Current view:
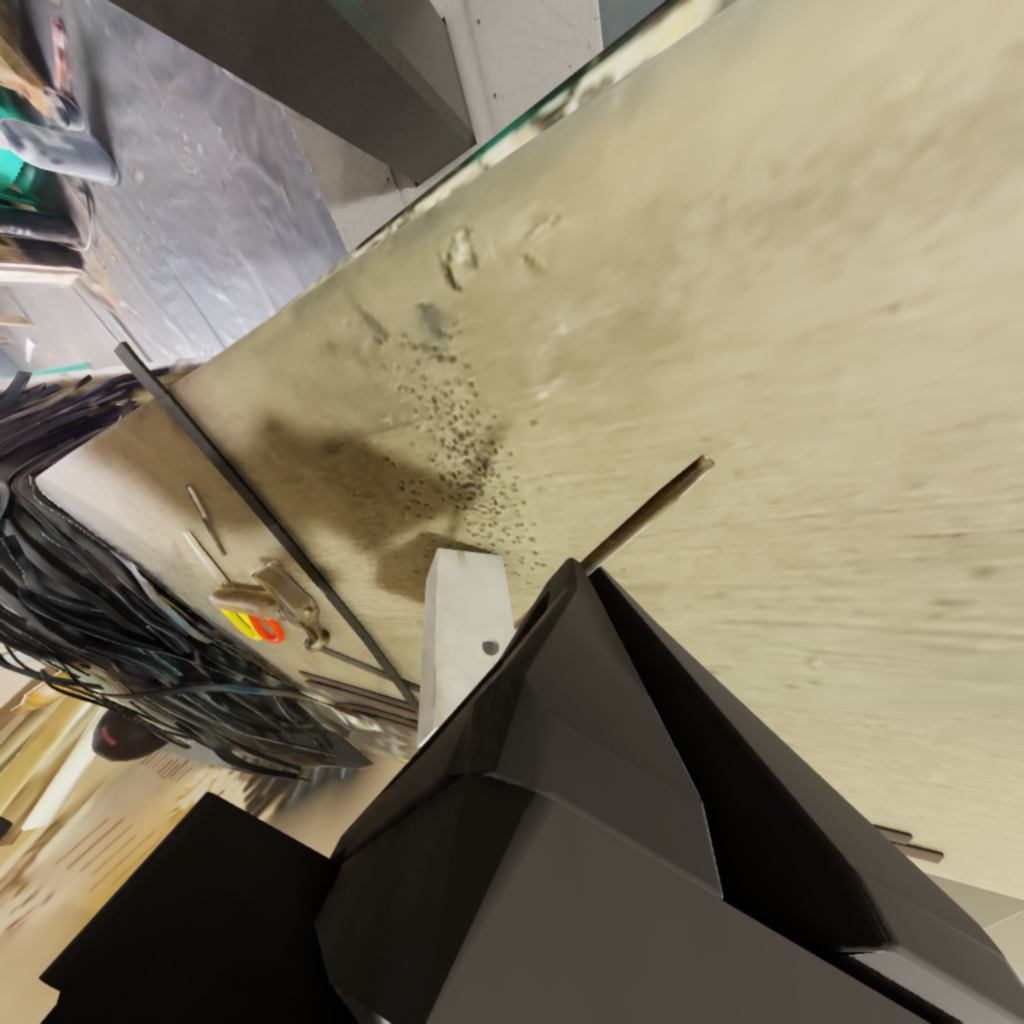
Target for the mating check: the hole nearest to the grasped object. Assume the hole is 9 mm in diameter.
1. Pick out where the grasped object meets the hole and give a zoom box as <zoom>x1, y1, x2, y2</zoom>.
<zoom>450, 610, 550, 710</zoom>
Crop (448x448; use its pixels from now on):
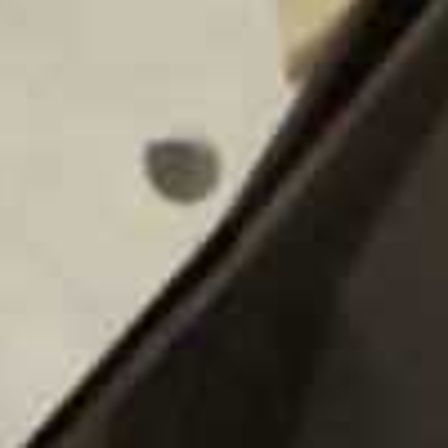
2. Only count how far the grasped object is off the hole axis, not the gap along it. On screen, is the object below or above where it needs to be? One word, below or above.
below
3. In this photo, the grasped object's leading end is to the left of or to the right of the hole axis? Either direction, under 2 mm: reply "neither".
neither
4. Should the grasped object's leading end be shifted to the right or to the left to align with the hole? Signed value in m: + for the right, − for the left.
-0.0015
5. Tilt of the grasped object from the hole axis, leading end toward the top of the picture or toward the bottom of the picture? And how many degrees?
Can't tell exactly from this view: probably between 10 deg up and 32 deg down. I'd look again from closer, or from another side.
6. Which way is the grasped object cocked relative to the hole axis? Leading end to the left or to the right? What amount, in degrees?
Can't tell exactly from this view: probably between 30 deg left and 12 deg right. A closer look or another angle would help.
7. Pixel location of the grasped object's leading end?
[305, 75]
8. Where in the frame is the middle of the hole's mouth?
[182, 162]
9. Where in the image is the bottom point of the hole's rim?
[180, 204]
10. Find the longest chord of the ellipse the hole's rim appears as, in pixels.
85
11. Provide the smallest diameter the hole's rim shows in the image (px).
74
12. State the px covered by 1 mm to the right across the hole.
8.6
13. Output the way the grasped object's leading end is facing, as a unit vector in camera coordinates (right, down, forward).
[-0.42, 0.63, 0.65]
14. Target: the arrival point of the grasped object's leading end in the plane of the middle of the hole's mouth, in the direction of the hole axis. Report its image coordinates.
[193, 202]
